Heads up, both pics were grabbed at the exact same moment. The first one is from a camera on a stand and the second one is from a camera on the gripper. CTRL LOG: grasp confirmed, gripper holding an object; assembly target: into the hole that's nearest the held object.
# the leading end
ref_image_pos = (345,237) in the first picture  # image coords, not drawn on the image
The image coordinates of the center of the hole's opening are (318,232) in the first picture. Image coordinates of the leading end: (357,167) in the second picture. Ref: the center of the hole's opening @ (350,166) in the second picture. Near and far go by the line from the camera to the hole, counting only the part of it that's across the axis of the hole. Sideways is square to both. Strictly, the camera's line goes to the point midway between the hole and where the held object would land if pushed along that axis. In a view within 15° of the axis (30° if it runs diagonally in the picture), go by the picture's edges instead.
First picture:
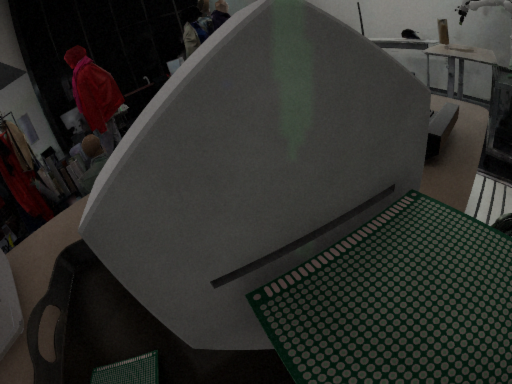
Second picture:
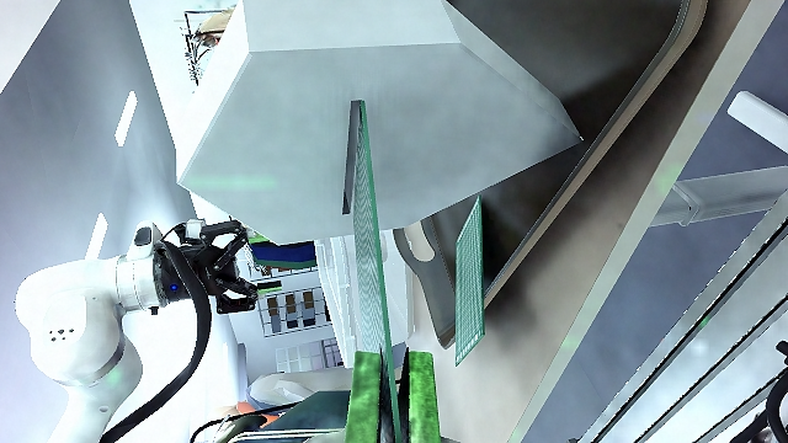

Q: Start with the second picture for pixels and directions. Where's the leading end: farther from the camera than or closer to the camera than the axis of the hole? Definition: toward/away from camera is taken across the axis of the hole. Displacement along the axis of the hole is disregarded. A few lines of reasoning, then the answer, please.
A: The second picture: leading end at (357,167), hole at (350,166)
The first picture: leading end at (345,237), hole at (318,232)
Let g be the gap along the axis, d the offset away from the second picture's camera, and s the offset to the right in the second picture
s ≈ 3.1 mm
In the second picture it looks 1.4 mm out along the axis: 0.79 g + 0.61 d - 0.01 s = 1.4
In the first picture it looks -5.5 mm across the axis (down is positive): 0.97 d + 0.25 s = -5.5
Solving: g = 6.8 mm, d = -6.5 mm
Answer: closer
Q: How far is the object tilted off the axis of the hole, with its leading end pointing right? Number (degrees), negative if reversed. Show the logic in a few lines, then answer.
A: Leading end at (357,167)
50 mm back along its center line: (366,265)
If it were straight, that would be at (383,265)
The difference has a component of 16.0 px left
At about 2.52 px/mm, that's 16.0 / 2.52 = 6.3 mm
Its back end leans asin(6.3 / 50) = 7° that way, so its leading end points right
Answer: 7
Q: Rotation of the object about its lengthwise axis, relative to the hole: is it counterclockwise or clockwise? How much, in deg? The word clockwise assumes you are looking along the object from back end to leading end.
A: 1° counterclockwise
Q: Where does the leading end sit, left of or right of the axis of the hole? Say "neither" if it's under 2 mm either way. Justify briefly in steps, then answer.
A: Leading end at (357,167), hole at (350,166)
Gap along the axis ≈ 6.7 mm
Pushed straight in, it lands at (355,156)
Its miss has a component of 6.8 px right
Scale that way ≈ 2.15 px/mm
Offset = 6.8 / 2.15 = 3.2 mm
Answer: right
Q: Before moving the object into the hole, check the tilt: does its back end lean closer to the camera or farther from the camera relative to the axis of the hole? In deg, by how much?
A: 3° closer
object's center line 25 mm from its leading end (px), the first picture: (397,276)
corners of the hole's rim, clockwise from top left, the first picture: (209,281), (395,183), (394,191), (214,289)
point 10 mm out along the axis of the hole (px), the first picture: (335,249)
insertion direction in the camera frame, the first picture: [-0.39, -0.46, 0.80]
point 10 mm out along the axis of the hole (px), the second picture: (354,183)
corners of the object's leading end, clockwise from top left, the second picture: (360,100), (364,100), (356,216), (353,217)
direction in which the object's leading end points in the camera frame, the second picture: [-0.11, -0.83, 0.54]
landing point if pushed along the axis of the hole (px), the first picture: (334,227)
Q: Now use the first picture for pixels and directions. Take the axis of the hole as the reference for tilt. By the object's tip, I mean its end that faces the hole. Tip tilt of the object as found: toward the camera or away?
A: As found, the tip is tilted 6° away from the camera.
